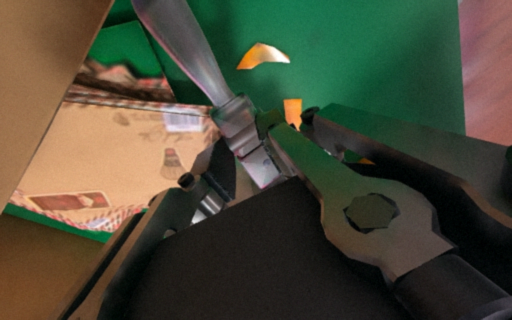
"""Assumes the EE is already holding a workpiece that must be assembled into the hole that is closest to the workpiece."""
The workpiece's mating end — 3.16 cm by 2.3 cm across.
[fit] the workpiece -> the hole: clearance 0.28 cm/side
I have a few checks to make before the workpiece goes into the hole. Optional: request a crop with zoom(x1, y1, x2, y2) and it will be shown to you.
zoom(150, 10, 360, 220)
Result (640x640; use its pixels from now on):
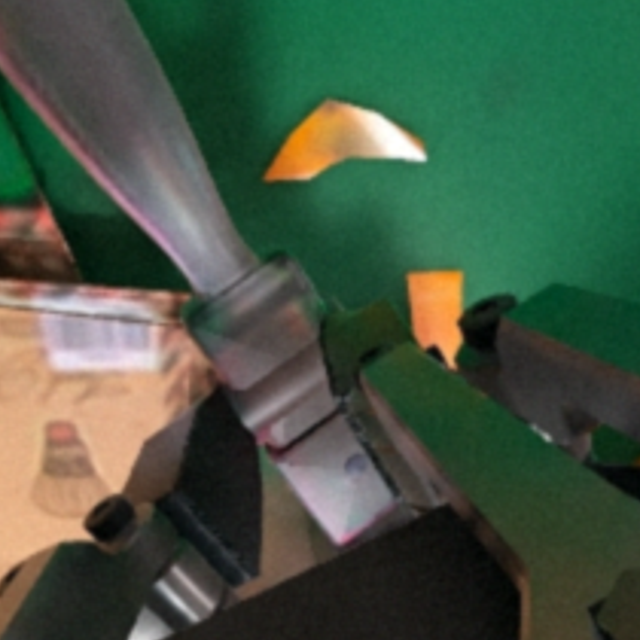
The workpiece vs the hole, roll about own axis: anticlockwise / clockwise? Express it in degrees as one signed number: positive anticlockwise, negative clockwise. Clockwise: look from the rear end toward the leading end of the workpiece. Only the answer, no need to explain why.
12
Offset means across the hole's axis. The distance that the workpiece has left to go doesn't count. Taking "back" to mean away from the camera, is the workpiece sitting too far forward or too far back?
too far forward
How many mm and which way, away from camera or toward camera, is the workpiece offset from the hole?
2.2 mm toward the camera.
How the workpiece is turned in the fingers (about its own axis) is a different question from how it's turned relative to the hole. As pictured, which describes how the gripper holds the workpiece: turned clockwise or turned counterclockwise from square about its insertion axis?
It's held turned counterclockwise from square.
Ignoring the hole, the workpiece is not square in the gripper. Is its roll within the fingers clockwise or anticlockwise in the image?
Anticlockwise
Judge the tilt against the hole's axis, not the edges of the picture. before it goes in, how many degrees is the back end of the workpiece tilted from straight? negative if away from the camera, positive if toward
-3°
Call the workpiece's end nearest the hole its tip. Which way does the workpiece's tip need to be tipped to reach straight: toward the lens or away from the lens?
Away from the lens, by 3°.
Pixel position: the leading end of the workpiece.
(372, 493)
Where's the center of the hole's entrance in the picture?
(379, 488)
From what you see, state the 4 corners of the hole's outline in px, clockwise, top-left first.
(314, 488), (423, 428), (458, 488), (329, 555)
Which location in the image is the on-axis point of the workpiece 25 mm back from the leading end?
(326, 426)
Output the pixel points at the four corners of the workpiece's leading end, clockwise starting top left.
(313, 507), (401, 444), (439, 478), (339, 550)
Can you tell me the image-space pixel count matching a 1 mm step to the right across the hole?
3.6
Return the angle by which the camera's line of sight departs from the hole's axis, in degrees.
50
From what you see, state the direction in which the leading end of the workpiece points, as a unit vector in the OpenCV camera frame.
[0.50, 0.71, 0.50]
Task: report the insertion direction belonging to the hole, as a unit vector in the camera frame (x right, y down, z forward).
[0.49, 0.67, 0.55]
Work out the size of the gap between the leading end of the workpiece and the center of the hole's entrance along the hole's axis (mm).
1.6
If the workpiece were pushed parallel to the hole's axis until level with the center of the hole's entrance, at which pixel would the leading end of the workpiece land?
(375, 497)
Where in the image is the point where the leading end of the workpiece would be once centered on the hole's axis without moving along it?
(376, 484)
